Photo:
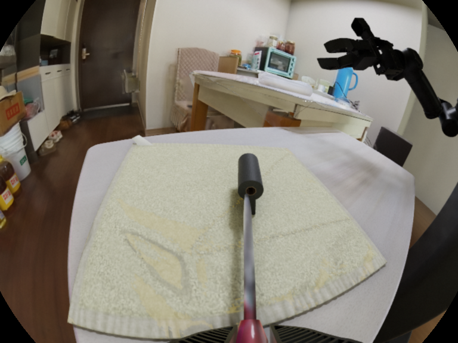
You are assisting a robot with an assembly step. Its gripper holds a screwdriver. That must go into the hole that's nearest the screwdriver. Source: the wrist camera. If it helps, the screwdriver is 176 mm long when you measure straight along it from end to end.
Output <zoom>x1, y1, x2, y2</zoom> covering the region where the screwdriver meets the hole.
<zoom>210, 150, 310, 250</zoom>
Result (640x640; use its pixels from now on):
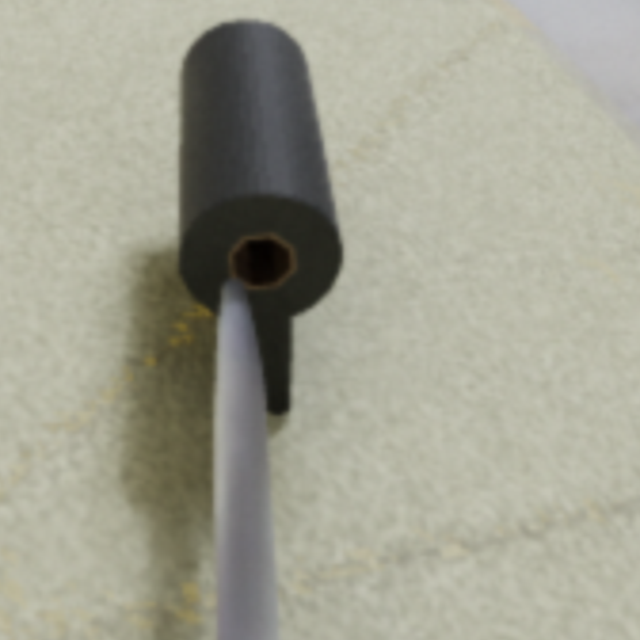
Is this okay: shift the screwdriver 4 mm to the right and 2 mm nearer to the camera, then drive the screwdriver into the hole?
Yes. It's already straight, so go ahead.
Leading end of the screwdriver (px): (233, 284)
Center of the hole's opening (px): (261, 262)
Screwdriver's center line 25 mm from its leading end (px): (238, 425)
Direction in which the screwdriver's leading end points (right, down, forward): [0.06, -0.53, 0.85]
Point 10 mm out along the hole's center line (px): (265, 313)
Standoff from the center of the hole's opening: 2 mm
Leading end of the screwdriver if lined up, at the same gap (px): (261, 270)
